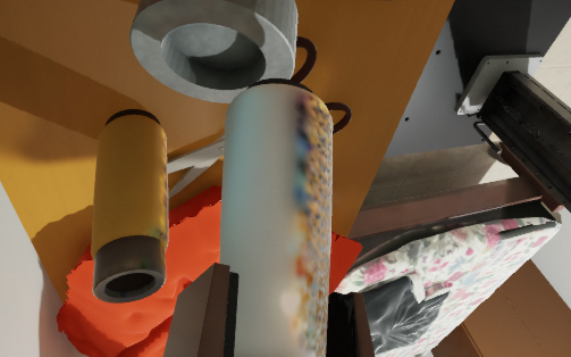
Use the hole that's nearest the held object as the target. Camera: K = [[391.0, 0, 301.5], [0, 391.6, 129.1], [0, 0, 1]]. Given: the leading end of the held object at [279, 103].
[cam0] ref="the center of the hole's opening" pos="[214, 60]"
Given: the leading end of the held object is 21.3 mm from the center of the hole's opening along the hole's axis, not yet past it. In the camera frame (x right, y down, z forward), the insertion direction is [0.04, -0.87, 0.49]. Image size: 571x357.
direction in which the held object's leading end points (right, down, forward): [0.00, -0.81, 0.59]
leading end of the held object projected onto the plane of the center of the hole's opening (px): [283, 63]
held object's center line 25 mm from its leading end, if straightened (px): [275, 158]

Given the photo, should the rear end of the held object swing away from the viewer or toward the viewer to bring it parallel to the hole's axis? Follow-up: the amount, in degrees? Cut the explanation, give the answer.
7° away

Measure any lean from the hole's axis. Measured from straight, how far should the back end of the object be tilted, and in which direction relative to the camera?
7°, away from the camera

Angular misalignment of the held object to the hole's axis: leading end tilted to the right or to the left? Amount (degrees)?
1° left

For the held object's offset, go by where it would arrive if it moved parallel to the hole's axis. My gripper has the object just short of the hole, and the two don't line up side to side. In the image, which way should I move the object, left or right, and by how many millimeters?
Left, 30.0 mm

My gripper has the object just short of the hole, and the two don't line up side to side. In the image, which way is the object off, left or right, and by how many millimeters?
Right, 30.0 mm
